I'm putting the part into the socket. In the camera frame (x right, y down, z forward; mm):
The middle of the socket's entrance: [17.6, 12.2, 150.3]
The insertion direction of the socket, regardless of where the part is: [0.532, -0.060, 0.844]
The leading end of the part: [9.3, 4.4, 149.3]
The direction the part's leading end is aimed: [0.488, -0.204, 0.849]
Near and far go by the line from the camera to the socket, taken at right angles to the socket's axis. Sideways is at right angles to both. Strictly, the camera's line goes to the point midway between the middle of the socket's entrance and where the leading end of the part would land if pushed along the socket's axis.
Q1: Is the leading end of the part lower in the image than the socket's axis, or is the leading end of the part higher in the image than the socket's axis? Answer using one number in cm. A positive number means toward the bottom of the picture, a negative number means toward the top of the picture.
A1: -0.94
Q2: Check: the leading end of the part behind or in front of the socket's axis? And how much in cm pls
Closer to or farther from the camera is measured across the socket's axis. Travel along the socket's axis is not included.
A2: Behind, 0.44 cm
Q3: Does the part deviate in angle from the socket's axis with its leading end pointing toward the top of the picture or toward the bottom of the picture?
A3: Up
